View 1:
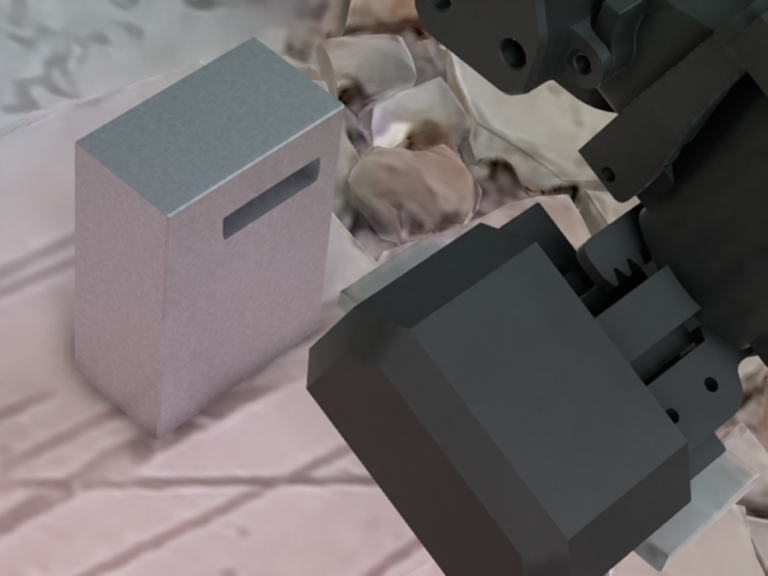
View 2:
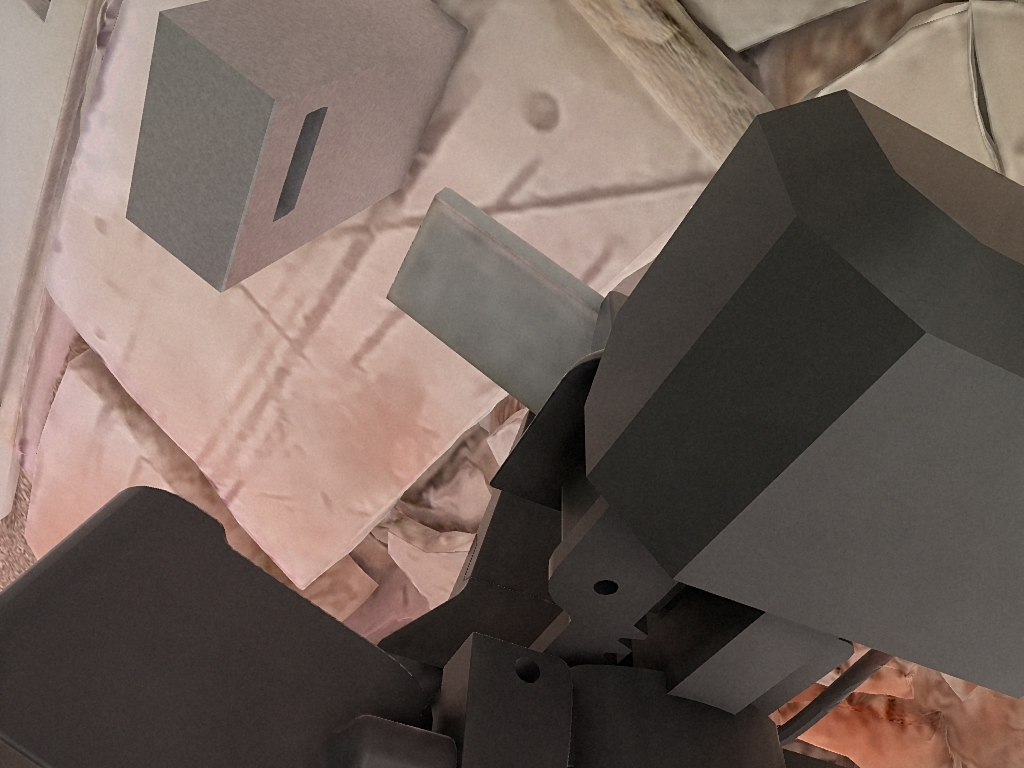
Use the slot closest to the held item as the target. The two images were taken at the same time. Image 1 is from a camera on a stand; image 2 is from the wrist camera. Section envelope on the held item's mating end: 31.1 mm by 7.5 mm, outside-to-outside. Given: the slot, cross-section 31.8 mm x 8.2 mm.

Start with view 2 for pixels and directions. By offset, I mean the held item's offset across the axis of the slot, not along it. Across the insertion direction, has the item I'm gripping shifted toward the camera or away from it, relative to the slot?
It has shifted toward the camera.
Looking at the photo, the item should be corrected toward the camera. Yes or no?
No
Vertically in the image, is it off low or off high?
High
